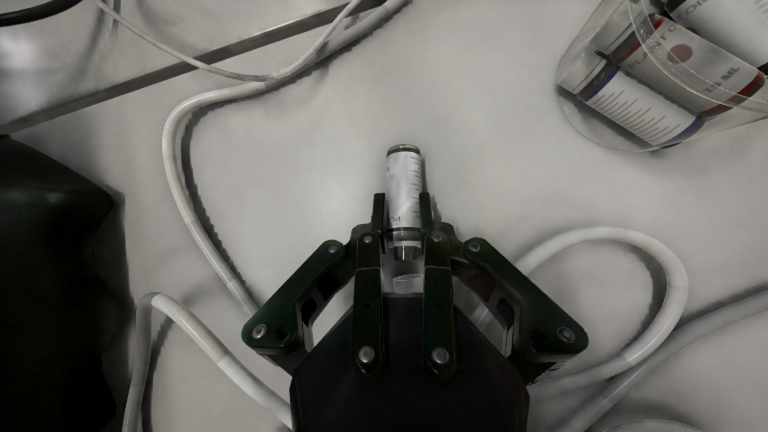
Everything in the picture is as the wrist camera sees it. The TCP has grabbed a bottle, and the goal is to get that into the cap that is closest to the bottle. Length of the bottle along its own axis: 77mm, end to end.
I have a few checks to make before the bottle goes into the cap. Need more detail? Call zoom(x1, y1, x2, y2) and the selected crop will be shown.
zoom(330, 160, 490, 320)
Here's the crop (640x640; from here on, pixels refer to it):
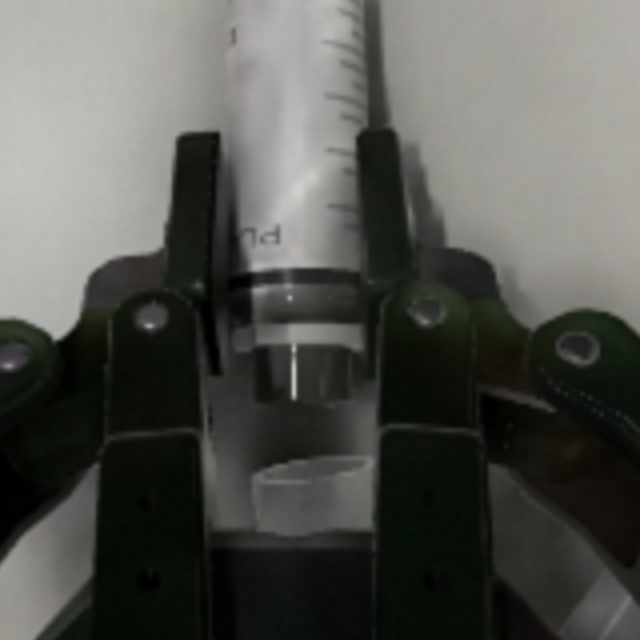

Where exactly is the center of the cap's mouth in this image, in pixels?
x=314, y=469

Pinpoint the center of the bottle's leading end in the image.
x=301, y=404

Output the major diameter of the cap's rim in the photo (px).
105 px

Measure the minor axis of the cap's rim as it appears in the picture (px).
19 px

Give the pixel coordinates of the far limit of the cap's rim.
x=313, y=460

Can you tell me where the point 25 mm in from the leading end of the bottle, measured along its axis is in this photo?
x=298, y=252

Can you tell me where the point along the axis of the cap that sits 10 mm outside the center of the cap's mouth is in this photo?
x=305, y=410

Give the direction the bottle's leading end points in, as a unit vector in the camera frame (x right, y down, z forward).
[0.00, 0.98, -0.20]

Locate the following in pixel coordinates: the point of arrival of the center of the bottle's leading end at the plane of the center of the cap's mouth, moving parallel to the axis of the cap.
x=312, y=480

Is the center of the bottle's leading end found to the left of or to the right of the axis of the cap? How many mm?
Left, 0.5 mm

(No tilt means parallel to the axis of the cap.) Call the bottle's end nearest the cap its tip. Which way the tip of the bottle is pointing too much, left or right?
It points too much to the left.

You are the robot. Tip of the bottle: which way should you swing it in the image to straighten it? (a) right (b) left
a

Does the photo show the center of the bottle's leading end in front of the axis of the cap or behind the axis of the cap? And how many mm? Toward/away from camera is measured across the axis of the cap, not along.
Unclear from this view: somewhere between 22.0 mm in front and 6.0 mm in front. A closer look or another angle would help.

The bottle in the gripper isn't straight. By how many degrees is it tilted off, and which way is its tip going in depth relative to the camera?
7.2°, tip toward the camera

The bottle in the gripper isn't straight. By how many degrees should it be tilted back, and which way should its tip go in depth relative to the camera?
7.2°, tip away from the camera

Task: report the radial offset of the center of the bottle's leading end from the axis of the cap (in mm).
9.3 mm
